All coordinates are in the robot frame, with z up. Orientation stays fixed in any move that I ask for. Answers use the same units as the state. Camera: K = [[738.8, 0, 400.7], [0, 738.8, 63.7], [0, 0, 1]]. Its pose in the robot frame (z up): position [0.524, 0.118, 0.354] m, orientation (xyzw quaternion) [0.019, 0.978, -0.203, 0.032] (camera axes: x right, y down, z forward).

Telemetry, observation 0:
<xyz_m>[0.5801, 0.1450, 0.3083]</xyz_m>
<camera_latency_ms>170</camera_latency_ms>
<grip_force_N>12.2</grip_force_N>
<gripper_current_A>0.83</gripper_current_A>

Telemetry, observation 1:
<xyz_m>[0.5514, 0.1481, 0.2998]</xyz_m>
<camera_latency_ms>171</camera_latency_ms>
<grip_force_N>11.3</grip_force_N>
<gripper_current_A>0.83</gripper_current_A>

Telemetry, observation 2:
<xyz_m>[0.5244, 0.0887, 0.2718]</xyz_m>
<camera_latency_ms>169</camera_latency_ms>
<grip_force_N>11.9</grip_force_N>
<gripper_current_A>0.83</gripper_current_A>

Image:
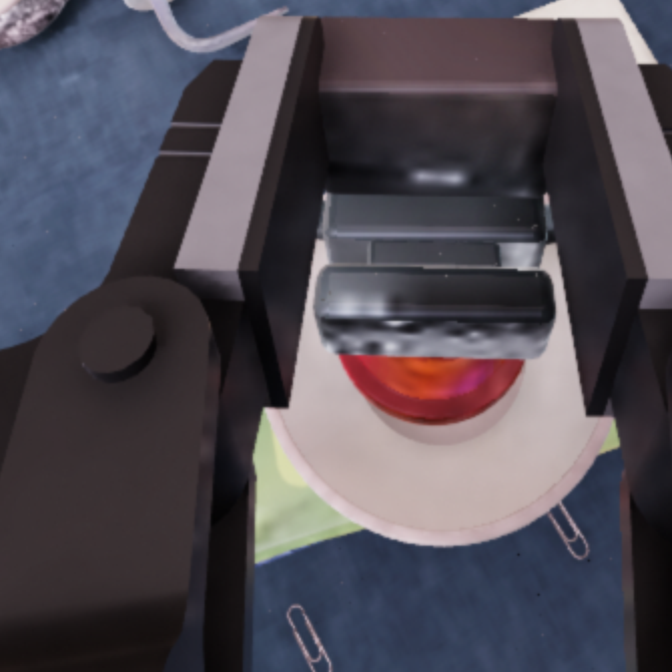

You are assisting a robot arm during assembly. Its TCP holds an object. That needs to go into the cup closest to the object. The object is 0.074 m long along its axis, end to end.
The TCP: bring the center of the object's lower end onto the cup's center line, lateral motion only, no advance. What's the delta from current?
[-0.0010, 0.0003, 0.0000]
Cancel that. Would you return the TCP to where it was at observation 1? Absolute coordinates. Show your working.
Now at [0.5244, 0.0887, 0.2718]
Move by [0.0270, 0.0594, 0.0280]
x: 0.5244 + 0.0270 = 0.5514
y: 0.0887 + 0.0594 = 0.1481
z: 0.2718 + 0.0280 = 0.2998
Answer: [0.5514, 0.1481, 0.2998]
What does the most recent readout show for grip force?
11.9 N
